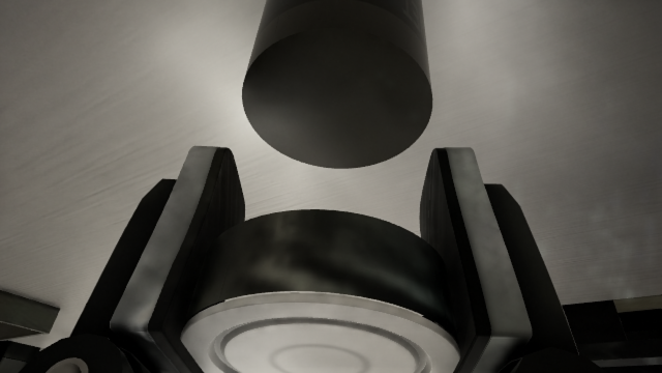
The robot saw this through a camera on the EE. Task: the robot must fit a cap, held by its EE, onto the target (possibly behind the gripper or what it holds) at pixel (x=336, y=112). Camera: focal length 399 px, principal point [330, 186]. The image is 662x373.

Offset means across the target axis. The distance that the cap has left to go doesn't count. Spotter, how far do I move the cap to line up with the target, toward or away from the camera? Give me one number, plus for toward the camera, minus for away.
+3 mm
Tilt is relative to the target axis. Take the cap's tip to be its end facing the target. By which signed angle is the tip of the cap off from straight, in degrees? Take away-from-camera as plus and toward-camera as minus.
+8°
